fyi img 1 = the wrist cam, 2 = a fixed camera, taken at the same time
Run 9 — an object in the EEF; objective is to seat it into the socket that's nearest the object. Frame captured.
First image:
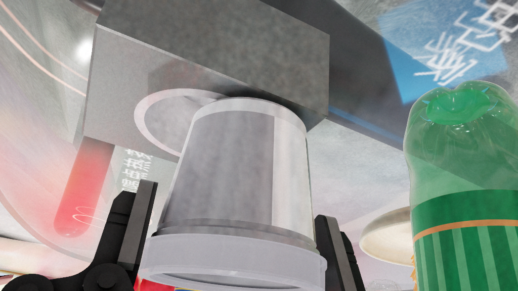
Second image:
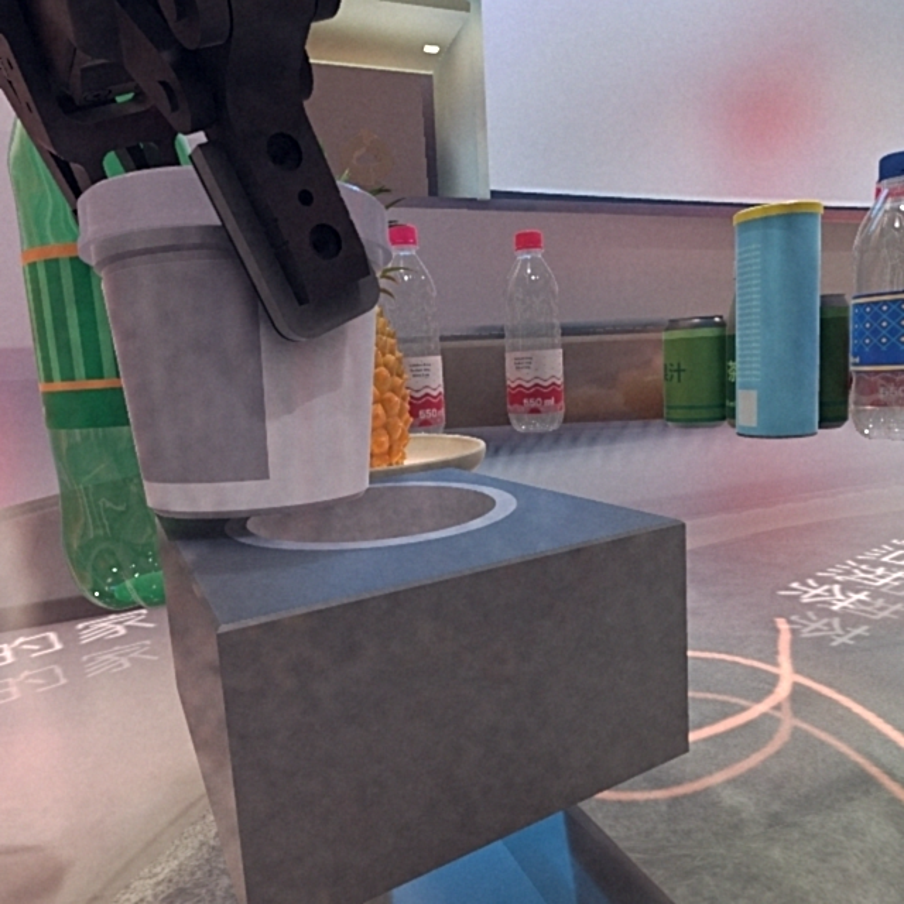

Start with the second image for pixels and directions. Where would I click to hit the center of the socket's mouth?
(373, 508)

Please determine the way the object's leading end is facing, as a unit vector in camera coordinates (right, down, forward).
[0.05, 1.00, 0.08]

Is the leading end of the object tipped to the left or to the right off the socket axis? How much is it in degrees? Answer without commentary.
left, 1°

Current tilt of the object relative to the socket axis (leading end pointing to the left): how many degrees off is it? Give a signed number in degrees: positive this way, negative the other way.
1

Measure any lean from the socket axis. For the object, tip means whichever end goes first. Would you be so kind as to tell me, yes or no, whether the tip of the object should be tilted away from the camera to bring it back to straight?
Yes

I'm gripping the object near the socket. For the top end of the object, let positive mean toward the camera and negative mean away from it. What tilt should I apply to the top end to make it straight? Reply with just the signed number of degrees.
3

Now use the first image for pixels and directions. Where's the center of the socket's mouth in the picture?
(204, 132)

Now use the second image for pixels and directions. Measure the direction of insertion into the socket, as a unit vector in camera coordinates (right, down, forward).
[0.06, 0.99, 0.13]

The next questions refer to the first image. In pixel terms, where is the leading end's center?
(249, 127)

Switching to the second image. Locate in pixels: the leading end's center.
(263, 499)

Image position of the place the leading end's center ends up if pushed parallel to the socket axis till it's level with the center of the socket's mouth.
(264, 514)

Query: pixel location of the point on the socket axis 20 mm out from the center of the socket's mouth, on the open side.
(367, 427)

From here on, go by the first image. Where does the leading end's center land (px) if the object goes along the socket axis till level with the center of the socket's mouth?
(250, 121)

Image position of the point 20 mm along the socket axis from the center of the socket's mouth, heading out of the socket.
(197, 168)

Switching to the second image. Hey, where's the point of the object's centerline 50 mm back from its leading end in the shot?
(248, 294)

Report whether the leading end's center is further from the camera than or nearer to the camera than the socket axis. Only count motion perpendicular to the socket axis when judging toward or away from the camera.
further
